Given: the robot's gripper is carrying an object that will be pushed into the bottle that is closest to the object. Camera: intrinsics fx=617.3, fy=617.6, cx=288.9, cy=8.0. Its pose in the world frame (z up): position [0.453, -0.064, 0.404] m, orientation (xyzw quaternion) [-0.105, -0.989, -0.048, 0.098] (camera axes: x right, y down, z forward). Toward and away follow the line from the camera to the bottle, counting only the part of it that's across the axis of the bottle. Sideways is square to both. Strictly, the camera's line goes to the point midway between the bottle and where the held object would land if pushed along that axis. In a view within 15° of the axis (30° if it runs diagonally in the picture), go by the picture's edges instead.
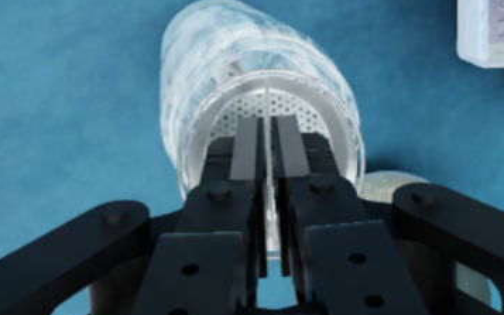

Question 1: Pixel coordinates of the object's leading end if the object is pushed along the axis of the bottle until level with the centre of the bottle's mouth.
[262, 142]
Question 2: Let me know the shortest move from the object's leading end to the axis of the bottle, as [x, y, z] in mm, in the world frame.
[-2.8, -1.1, 0.0]
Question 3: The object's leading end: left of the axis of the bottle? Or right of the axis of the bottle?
Left
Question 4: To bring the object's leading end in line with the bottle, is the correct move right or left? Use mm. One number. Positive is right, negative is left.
3.0
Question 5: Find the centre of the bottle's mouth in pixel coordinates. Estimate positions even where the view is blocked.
[270, 136]
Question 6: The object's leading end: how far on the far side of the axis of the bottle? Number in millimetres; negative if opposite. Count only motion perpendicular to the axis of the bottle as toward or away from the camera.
0.2
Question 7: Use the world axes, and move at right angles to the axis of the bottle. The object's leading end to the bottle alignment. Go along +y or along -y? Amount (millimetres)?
1.1 mm -y
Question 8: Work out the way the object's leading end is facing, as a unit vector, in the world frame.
[-0.07, 0.16, -0.99]
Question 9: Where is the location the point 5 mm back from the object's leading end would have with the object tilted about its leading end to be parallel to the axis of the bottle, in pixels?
[272, 160]
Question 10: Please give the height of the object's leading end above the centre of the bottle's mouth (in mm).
12.8
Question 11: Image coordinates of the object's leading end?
[269, 154]
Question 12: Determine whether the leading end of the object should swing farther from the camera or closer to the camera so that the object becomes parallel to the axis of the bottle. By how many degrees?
10° closer
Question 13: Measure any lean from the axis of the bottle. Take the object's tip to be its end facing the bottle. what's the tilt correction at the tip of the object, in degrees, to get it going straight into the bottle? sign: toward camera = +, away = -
+10°
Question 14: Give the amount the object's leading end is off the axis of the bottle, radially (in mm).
3.0
